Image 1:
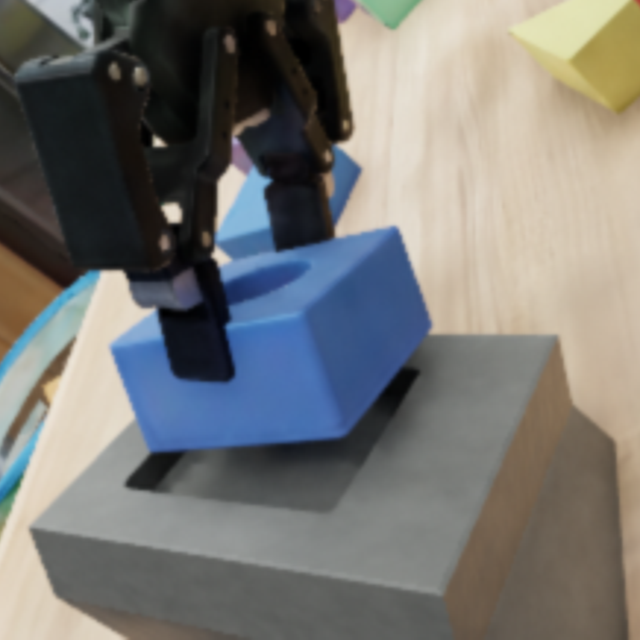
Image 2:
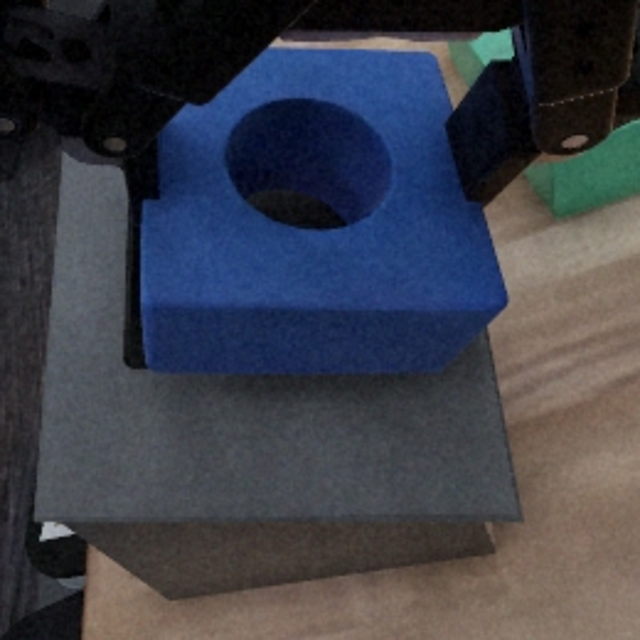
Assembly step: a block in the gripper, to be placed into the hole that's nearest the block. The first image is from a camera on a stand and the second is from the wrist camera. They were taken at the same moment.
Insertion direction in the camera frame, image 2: [0.07, 0.37, 0.92]
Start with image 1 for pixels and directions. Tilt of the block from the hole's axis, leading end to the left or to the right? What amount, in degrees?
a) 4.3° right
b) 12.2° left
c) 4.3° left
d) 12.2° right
a
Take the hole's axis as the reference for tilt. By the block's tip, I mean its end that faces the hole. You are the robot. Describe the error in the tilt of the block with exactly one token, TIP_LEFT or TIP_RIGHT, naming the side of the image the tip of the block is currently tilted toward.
TIP_RIGHT
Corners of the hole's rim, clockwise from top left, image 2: [130, 135], [370, 125], [402, 365], [122, 369]
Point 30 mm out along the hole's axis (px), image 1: [251, 347]
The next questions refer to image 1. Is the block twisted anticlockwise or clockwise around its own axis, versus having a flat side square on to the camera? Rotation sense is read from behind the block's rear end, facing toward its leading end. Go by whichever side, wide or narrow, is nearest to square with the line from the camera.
Clockwise
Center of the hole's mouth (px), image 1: [274, 426]
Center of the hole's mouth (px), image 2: [254, 240]
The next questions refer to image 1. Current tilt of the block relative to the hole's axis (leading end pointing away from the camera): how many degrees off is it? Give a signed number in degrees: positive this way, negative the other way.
-8.8
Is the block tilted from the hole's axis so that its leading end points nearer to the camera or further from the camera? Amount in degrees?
8.8° nearer
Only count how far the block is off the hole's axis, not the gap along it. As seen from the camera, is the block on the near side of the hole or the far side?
far
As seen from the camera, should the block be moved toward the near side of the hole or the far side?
near
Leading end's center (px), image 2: [283, 246]
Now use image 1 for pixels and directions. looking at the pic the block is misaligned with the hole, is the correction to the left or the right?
to the left
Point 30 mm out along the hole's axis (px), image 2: [258, 193]
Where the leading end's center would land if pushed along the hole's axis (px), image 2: [281, 259]
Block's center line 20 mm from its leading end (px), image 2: [295, 204]
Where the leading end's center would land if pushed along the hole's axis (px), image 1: [302, 414]
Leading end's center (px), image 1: [294, 388]
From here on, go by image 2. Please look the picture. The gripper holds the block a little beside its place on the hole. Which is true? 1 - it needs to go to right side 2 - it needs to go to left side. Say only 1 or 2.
2
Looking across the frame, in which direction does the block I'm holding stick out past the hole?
To the right.
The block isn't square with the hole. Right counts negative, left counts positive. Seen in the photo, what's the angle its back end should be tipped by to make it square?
3.1°
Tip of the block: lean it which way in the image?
Right
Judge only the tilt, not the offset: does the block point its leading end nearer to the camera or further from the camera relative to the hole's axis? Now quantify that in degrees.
9.3° nearer
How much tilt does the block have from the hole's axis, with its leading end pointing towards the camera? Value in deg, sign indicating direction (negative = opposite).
9.3
